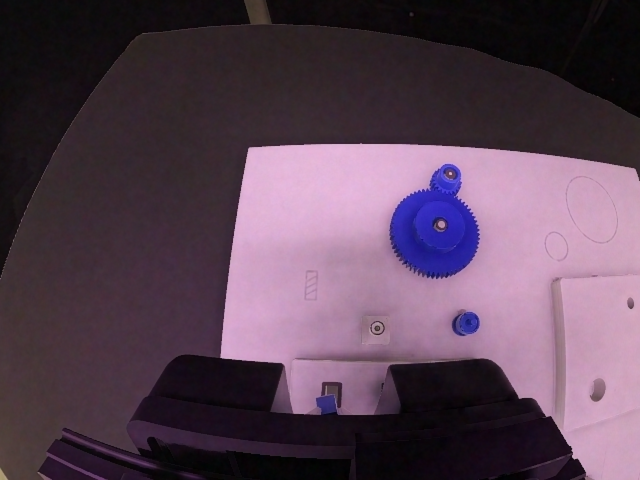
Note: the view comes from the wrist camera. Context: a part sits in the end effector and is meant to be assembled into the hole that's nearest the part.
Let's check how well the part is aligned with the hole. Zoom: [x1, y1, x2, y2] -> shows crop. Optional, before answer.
[290, 360, 390, 460]
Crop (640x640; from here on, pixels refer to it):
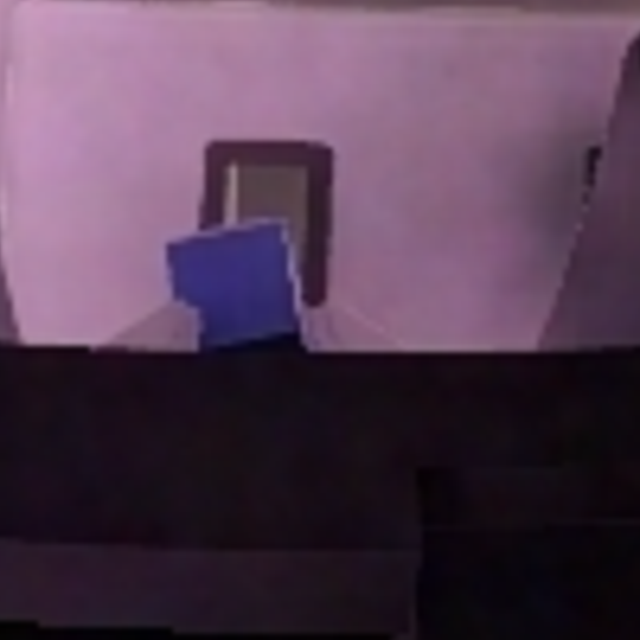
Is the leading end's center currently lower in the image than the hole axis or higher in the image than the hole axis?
lower
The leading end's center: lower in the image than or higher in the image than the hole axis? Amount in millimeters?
2.6 mm lower
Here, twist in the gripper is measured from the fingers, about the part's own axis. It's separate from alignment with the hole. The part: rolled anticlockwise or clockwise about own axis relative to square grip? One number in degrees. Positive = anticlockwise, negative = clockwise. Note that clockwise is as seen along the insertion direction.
13
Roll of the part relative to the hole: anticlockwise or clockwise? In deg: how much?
14° anticlockwise
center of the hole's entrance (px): (263, 265)
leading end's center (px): (250, 325)
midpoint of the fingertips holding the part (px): (246, 344)
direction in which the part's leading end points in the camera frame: [0.02, 0.30, 0.95]
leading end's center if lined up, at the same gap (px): (248, 296)
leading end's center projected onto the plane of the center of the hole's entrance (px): (265, 292)
